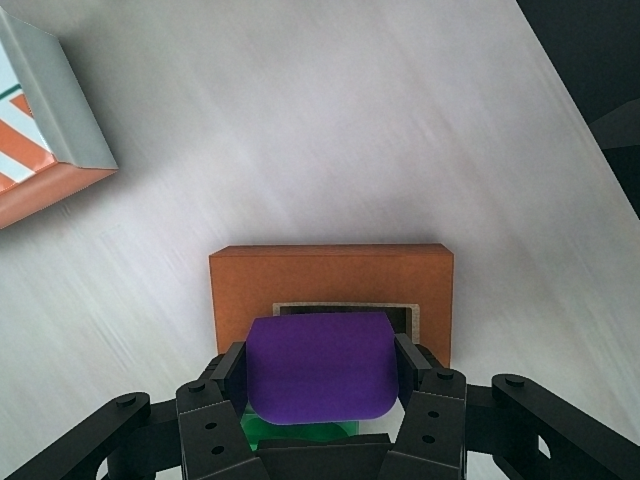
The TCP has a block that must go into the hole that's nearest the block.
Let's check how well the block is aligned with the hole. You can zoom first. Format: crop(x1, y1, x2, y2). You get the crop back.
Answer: crop(200, 190, 490, 480)
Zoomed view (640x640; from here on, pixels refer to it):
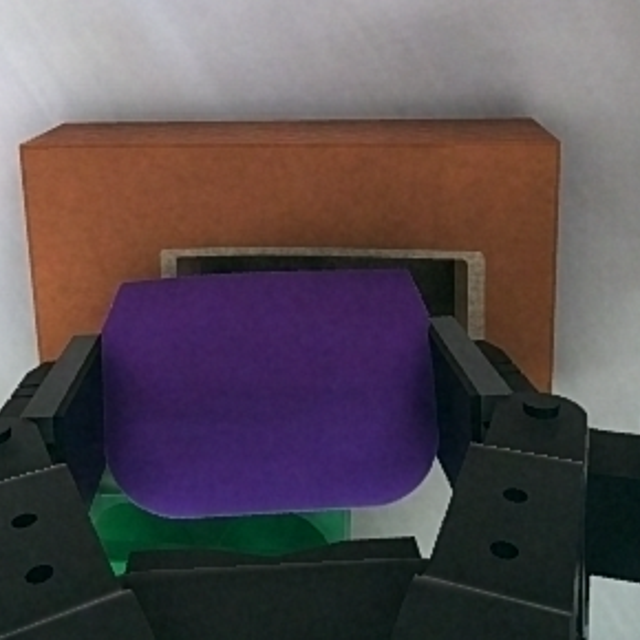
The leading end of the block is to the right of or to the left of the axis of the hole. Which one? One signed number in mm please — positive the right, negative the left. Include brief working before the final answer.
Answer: Leading end at (267,335), hole at (319,325)
Gap along the axis ≈ 5.1 mm
Pushed straight in, it lands at (270,324)
Its miss has a component of 49.1 px to the left
Scale that way ≈ 4.45 px/mm
Offset = 49.1 / 4.45 = 11.0 mm
Answer: -11.0
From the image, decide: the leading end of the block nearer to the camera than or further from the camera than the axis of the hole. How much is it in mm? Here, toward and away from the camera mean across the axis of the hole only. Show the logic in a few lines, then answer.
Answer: Leading end at (267,335), hole at (319,325)
Gap along the axis ≈ 5.1 mm
Pushed straight in, it lands at (270,324)
Its miss has a component of 9.6 px further from the camera
Scale that way ≈ 4.1 px/mm
Offset = 9.6 / 4.1 = 2.3 mm
Answer: 2.3 mm further
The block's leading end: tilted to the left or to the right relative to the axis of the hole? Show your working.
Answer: Leading end at (267,335)
30 mm back along its center line: (271,424)
If it were straight, that would be at (246,414)
The difference has a component of 26.5 px to the right
At about 5.57 px/mm, that's 26.5 / 5.57 = 4.8 mm
Its back end leans asin(4.8 / 30) = 9° that way, so its leading end points to the left
Answer: left
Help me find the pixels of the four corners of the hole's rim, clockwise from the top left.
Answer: (174,253), (469,257), (467,399), (182,388)
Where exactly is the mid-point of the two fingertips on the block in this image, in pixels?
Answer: (266,376)
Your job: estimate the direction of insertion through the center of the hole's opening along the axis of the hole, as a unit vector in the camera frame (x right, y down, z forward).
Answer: [0.13, -0.17, 0.98]
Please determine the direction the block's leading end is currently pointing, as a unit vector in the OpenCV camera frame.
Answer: [-0.02, -0.24, 0.97]
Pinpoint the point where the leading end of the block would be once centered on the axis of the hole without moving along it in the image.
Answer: (318,336)
